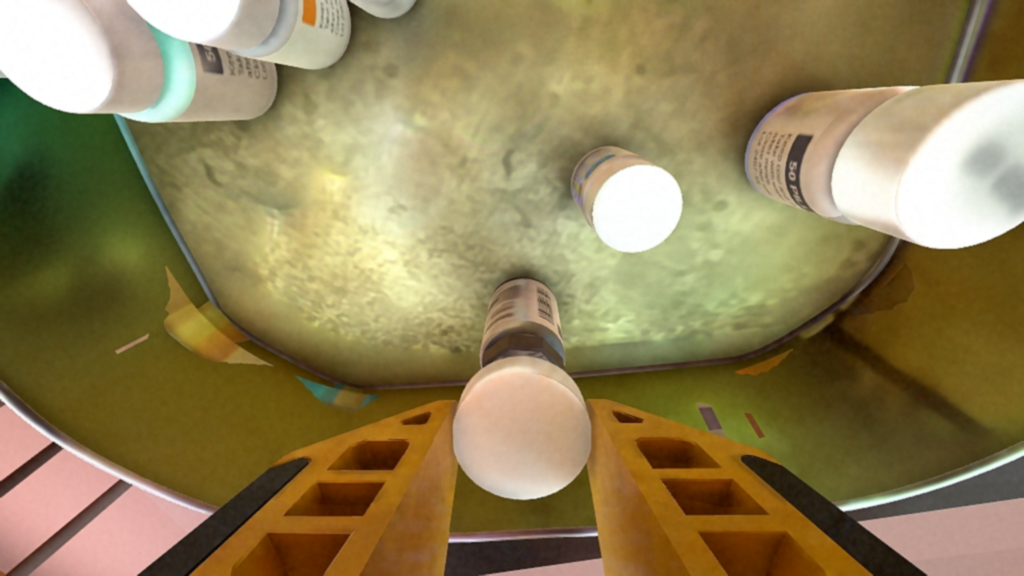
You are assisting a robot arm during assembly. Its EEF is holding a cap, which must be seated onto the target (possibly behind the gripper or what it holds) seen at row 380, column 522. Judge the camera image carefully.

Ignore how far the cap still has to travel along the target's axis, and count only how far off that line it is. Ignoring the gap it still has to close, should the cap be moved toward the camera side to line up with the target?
No
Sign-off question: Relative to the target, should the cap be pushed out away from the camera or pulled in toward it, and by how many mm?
Out away from the camera, 5.7 mm
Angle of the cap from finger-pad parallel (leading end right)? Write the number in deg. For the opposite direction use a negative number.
0.3
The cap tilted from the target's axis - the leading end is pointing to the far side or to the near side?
Far side
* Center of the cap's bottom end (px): [521, 415]
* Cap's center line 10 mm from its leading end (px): [521, 438]
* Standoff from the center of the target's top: 20.8 mm
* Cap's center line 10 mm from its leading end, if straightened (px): [521, 446]
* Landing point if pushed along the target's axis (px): [522, 366]
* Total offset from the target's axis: 5.7 mm
